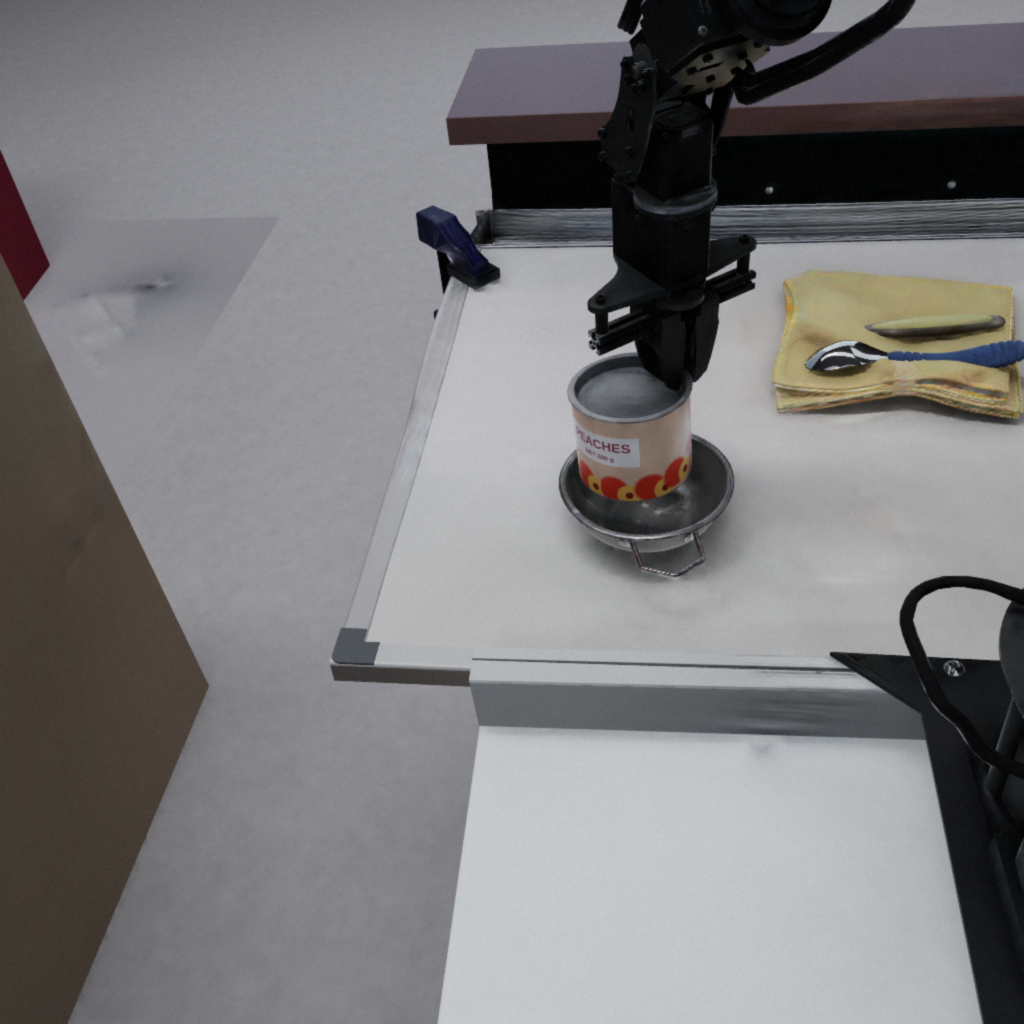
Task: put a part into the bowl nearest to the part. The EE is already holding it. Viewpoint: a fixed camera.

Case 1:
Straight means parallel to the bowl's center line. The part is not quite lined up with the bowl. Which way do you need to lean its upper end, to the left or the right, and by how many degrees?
To the right, 2°
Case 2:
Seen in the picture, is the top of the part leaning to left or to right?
left
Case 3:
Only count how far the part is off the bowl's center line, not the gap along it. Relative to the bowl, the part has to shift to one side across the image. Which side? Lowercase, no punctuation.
right
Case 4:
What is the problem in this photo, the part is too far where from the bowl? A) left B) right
A
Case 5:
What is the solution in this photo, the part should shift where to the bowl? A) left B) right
B
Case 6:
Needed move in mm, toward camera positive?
7 mm
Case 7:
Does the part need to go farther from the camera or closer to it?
Closer to the camera, by 7 mm.
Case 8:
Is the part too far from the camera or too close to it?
Too far from the camera, by 7 mm.
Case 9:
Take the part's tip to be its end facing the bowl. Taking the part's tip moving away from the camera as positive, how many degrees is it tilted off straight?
-2°
